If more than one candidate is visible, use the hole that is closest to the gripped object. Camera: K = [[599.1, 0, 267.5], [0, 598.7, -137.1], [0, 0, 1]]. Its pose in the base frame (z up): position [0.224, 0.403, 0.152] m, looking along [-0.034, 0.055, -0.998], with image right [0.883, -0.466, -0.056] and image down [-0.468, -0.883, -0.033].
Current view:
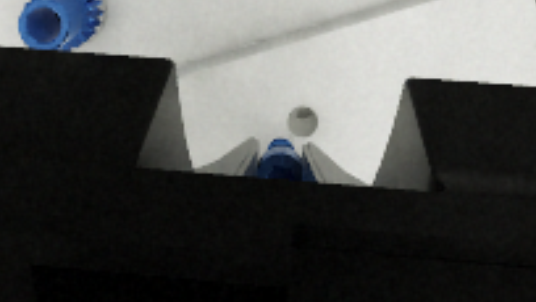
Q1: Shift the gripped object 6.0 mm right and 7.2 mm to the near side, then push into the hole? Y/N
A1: No. Swing the gripped object's back end 12° to the far side, pivoting on its leading end. Then make that move, and slide it straight in.
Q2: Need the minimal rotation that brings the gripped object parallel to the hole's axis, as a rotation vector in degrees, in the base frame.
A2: [10, -6, 0]
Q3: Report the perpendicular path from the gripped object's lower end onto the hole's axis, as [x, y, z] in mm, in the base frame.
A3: [8.8, 3.2, 0.0]
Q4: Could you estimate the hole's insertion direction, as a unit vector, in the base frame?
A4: [0.00, 0.00, -1.00]
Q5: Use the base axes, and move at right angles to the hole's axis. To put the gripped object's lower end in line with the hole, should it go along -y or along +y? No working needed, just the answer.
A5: +y
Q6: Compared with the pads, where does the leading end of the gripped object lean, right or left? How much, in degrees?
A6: 0°
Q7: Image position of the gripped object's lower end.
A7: (280, 152)
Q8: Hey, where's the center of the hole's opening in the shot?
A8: (302, 122)
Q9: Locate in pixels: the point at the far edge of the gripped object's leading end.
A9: (280, 168)
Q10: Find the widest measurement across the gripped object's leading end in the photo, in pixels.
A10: 31
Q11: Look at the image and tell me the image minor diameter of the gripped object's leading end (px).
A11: 28
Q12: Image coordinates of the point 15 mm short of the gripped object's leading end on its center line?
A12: (279, 166)
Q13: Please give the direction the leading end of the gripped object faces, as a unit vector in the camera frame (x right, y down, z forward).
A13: [0.04, 0.24, 0.97]
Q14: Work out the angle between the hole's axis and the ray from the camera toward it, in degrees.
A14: 21
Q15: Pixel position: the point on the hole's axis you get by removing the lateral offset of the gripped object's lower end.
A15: (302, 128)
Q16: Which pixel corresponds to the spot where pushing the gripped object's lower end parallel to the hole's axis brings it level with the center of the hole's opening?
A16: (281, 145)
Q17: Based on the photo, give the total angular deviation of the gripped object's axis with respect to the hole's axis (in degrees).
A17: 12
